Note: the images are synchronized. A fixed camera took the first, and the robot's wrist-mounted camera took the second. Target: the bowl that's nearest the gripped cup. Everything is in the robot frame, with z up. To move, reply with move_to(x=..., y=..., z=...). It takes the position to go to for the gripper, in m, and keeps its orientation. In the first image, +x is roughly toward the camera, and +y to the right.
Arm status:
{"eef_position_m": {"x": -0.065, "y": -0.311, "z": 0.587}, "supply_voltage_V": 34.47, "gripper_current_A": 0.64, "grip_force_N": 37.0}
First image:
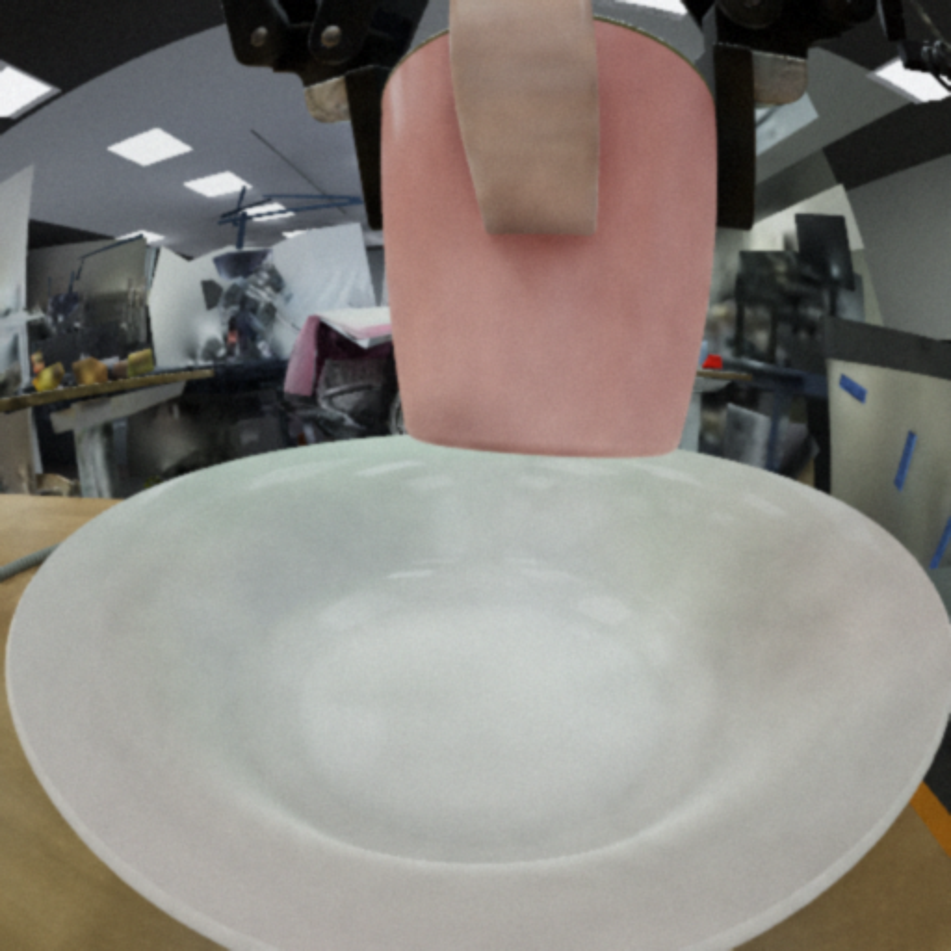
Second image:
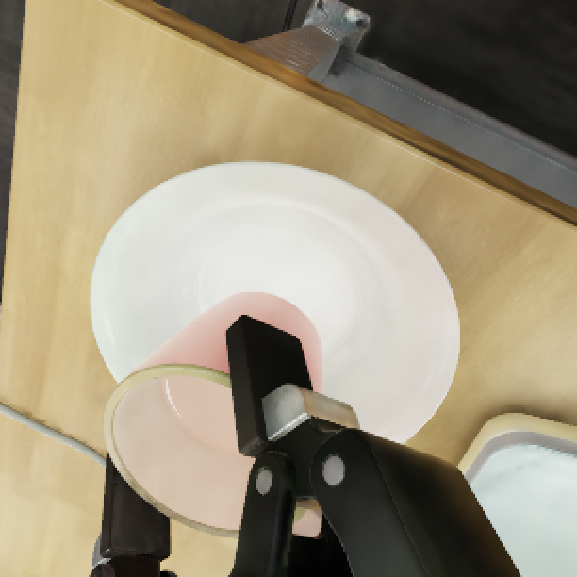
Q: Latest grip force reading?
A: 37.0 N

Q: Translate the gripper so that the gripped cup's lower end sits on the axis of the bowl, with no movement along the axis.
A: move_to(x=-0.062, y=-0.322, z=0.587)
